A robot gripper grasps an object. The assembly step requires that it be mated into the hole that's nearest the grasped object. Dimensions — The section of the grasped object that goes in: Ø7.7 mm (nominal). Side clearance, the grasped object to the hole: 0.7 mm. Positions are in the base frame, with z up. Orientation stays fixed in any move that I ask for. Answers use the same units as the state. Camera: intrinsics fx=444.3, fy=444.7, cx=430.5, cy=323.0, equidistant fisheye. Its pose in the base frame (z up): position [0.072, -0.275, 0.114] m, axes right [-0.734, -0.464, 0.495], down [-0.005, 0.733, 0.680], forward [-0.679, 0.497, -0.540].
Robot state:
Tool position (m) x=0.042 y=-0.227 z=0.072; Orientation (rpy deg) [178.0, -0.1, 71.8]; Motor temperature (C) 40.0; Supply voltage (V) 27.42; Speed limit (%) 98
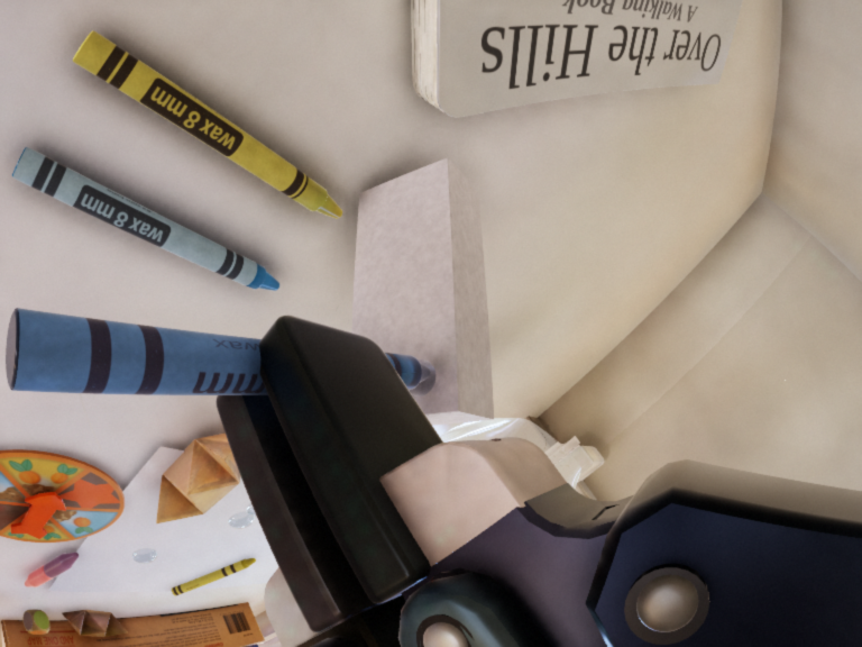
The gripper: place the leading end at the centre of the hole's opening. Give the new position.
x=0.043 y=-0.225 z=0.072
